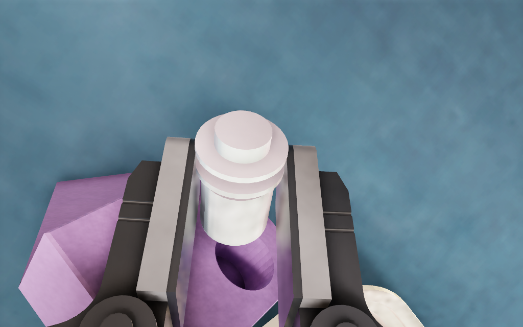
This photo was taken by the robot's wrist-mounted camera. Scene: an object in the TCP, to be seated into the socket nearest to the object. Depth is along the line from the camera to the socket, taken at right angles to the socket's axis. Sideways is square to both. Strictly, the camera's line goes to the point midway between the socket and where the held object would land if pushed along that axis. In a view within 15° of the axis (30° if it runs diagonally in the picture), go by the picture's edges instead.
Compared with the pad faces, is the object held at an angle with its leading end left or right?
left
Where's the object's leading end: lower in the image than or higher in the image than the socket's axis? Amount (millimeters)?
higher, 9.2 mm
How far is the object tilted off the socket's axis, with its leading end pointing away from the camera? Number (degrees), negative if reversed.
15
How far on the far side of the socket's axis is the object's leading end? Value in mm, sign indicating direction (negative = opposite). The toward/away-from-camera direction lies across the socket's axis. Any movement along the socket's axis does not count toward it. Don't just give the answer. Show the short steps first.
Leading end at (233, 220), socket at (245, 258)
Gap along the axis ≈ 10.0 mm
Pushed straight in, it lands at (215, 239)
Its miss has a component of 8.8 px toward the camera
Scale that way ≈ 2.81 px/mm
Offset = 8.8 / 2.81 = 3.1 mm
=> -3.1
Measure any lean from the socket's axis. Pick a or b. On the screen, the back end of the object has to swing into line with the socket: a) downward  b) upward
a
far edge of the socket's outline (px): (261, 240)
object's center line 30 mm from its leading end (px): (243, 134)
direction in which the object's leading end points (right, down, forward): [-0.11, 0.69, 0.72]
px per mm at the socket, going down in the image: 3.7
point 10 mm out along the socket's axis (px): (264, 240)
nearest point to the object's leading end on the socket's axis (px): (264, 240)
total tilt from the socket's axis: 25°
